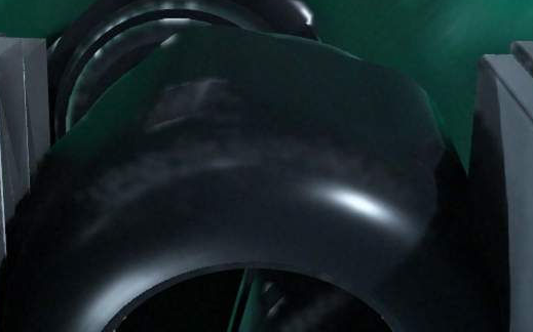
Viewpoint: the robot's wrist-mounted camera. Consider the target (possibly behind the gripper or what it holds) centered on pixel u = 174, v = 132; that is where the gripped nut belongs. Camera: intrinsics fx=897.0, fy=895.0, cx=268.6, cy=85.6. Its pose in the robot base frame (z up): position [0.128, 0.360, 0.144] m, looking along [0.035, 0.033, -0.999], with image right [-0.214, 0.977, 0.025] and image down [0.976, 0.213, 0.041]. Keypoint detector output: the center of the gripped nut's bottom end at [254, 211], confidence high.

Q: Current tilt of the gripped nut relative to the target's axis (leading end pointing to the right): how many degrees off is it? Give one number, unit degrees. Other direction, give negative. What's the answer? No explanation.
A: 1

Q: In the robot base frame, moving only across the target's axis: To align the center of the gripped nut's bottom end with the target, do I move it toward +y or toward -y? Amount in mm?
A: -y, 10 mm

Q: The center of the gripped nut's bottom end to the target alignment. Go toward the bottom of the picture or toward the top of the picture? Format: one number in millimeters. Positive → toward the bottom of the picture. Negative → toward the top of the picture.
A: -7

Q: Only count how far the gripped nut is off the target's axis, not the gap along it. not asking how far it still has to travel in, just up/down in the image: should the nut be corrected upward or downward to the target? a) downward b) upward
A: b

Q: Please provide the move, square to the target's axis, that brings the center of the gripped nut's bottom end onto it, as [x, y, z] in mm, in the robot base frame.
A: [-5.0, -9.9, 0.0]

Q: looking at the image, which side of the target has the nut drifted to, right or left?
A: right

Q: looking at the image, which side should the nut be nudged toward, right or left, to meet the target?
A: left

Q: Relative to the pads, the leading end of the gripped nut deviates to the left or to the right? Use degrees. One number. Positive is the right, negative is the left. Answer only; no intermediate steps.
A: -1

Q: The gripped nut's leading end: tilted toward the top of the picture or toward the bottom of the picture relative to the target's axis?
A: up

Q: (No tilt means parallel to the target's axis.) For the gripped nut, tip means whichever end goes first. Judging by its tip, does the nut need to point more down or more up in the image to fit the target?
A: down

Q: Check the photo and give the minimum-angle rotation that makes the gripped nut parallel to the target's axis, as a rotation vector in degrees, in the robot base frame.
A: [4, -21, 0]

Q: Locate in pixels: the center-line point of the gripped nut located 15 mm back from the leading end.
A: [254, 306]

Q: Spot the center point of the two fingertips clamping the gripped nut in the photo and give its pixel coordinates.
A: [257, 189]

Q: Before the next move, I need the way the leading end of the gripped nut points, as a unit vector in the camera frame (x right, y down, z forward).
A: [-0.01, -0.40, 0.92]

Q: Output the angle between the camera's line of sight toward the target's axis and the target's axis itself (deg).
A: 7°

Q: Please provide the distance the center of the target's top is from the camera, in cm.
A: 9.8 cm

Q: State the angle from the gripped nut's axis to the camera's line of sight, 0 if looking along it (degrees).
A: 31°

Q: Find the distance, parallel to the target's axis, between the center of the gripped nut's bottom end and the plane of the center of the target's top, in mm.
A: Hard to tell from nearly end-on: roughly 4 to 15 mm. A look from the side would settle it.

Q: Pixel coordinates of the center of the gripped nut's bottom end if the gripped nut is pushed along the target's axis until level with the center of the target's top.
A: [254, 195]
